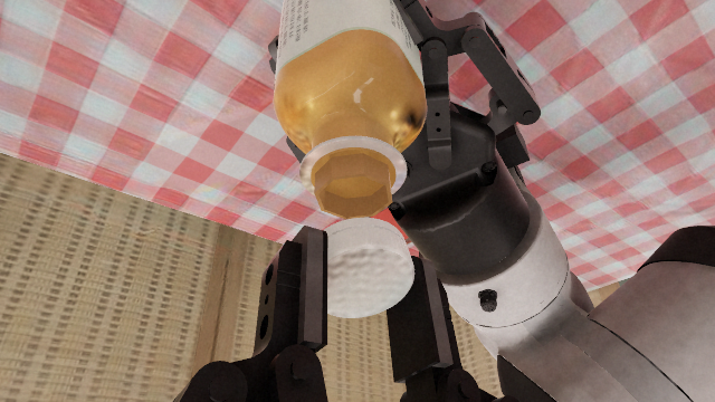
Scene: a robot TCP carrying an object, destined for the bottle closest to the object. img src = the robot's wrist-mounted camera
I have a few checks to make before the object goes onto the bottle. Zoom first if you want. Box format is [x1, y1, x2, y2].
[250, 80, 470, 300]
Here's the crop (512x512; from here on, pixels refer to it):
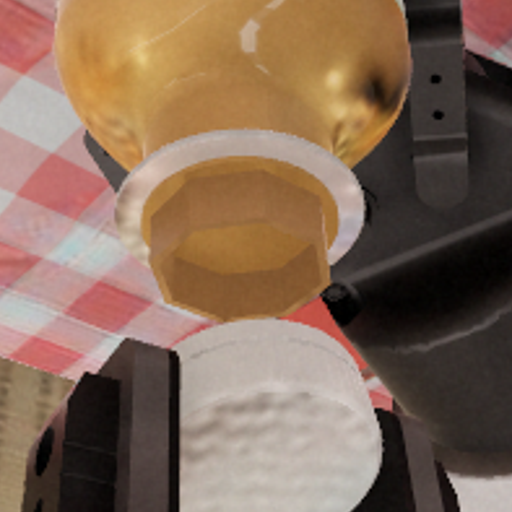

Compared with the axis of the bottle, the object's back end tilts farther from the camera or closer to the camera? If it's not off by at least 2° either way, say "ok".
closer

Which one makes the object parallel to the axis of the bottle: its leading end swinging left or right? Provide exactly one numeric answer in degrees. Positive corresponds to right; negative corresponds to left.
+9

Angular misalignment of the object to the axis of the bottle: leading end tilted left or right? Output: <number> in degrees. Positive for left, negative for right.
+9
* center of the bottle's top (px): (241,274)
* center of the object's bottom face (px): (245,409)
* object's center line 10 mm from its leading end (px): (257,460)
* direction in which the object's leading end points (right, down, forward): [-0.17, -0.61, 0.77]
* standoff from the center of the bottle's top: 24.5 mm
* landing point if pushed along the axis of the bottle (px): (242,275)
